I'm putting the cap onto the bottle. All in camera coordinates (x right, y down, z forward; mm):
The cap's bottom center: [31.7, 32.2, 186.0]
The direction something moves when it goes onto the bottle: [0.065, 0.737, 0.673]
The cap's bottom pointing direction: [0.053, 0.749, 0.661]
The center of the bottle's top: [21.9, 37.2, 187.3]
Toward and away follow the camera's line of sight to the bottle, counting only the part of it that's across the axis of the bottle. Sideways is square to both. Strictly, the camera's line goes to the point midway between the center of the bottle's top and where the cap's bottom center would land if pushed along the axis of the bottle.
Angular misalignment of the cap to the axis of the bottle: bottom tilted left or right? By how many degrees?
1° left

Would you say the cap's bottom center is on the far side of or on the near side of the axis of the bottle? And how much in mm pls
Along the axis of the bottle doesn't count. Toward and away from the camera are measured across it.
3.9 mm to the far side

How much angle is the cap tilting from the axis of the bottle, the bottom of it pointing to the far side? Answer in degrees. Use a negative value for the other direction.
-1

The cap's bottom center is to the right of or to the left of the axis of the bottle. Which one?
right
